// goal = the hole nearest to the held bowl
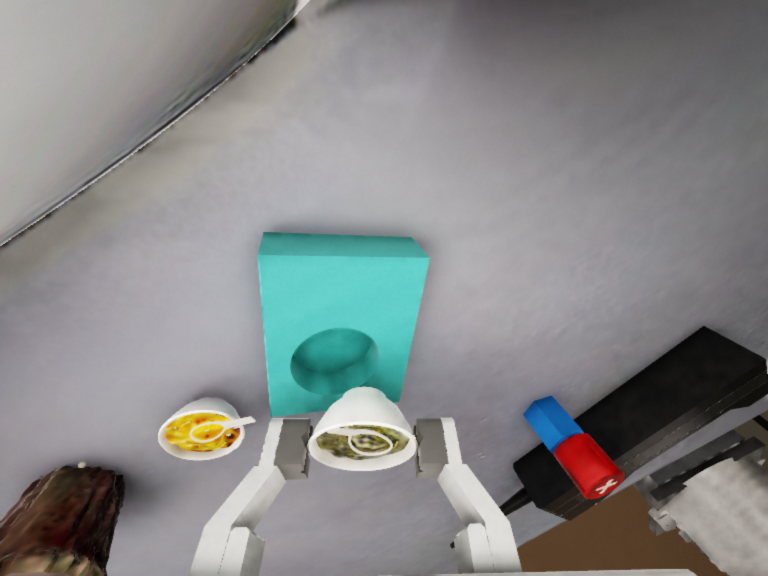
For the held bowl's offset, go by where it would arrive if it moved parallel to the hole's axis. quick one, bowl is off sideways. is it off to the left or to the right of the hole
to the right
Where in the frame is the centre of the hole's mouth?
(336, 363)
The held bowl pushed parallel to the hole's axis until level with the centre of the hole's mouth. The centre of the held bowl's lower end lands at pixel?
(357, 370)
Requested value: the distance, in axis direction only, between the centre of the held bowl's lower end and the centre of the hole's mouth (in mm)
18.0 mm
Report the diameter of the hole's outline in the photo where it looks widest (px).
90 px
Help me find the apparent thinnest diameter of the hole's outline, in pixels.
65 px
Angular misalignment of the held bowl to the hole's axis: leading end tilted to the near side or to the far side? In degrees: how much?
Near side, 8 degrees
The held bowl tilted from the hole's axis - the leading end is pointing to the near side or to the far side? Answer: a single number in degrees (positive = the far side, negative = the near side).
-8
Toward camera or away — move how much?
7.4 mm toward the camera.
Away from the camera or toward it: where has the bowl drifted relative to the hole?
Away from it
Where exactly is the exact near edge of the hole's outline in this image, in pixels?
(328, 329)
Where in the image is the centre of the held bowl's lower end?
(364, 399)
